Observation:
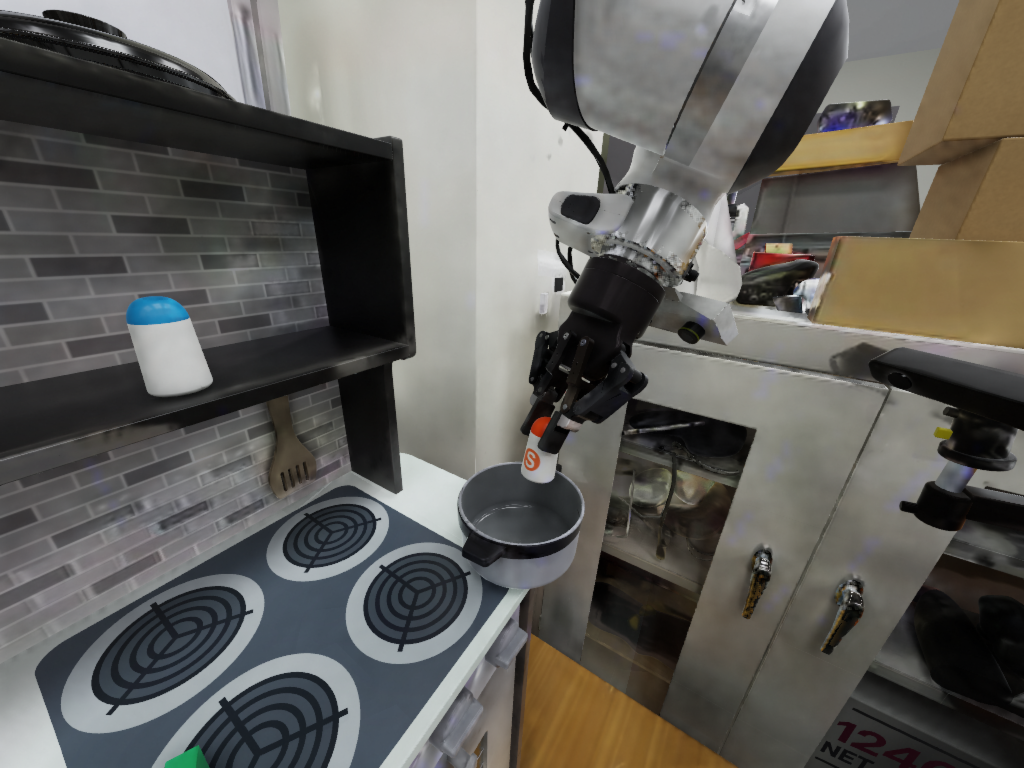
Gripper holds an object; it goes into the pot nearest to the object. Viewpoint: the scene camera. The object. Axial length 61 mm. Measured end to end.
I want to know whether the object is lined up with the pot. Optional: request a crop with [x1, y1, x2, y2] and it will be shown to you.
[430, 360, 720, 650]
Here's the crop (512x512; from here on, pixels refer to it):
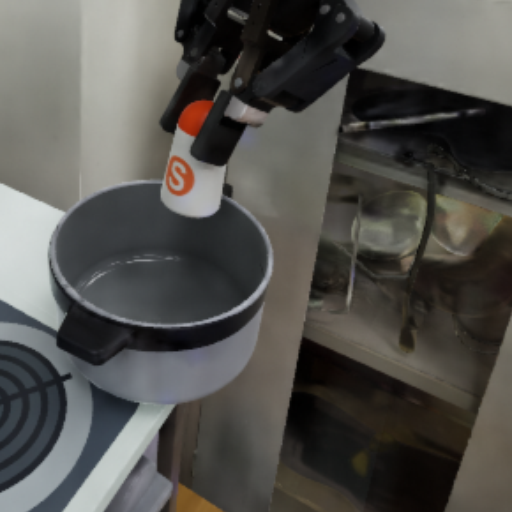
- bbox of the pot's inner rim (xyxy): [55, 182, 268, 323]
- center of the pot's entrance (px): (161, 242)
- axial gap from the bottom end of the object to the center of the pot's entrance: 24 mm
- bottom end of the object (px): (189, 202)
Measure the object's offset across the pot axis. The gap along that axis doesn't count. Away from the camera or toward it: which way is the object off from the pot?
away
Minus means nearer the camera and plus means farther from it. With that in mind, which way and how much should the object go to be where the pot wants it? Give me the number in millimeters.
-6 mm
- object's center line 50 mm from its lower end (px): (205, 121)
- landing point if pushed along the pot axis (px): (186, 237)
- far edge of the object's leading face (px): (189, 187)
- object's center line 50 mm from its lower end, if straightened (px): (194, 123)
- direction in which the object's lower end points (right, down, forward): [-0.15, 0.94, 0.30]
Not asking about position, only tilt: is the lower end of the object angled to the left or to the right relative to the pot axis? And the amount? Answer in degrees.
left, 7 degrees
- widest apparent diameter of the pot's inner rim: 213 px
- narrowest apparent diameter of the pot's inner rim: 141 px
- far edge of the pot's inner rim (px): (166, 182)
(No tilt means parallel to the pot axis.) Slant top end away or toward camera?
toward
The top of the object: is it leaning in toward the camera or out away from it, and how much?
Out away from the camera, 5 degrees
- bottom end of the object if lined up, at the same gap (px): (163, 207)
